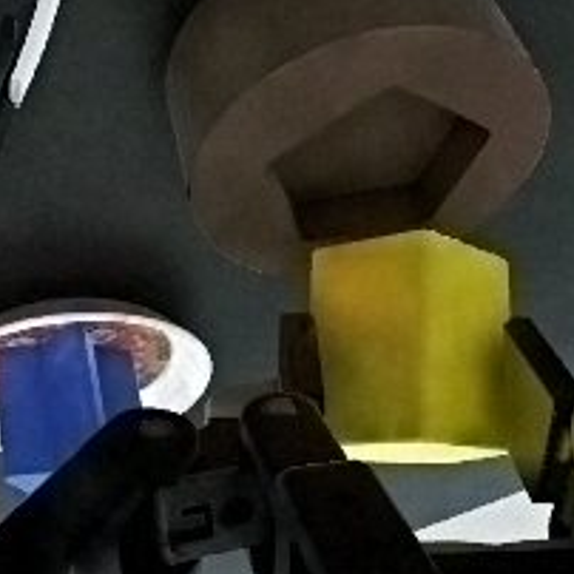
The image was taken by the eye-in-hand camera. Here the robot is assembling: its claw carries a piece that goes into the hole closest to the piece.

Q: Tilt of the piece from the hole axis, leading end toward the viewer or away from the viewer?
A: Toward
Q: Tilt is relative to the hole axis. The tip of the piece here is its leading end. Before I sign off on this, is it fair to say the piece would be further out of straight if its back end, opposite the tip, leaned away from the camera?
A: Yes
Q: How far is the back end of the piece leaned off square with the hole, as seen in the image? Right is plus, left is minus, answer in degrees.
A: -19°
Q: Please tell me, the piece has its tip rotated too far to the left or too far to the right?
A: Too far to the right.
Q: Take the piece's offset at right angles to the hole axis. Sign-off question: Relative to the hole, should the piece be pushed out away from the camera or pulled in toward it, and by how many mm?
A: In toward the camera, 20.0 mm
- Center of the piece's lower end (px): (406, 264)
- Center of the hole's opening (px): (377, 172)
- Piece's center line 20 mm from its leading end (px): (407, 358)
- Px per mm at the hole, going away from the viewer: 3.0
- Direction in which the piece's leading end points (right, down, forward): [0.04, -0.98, 0.21]
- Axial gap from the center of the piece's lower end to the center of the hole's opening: 10.1 mm
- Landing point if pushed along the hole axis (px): (392, 226)
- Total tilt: 21 degrees
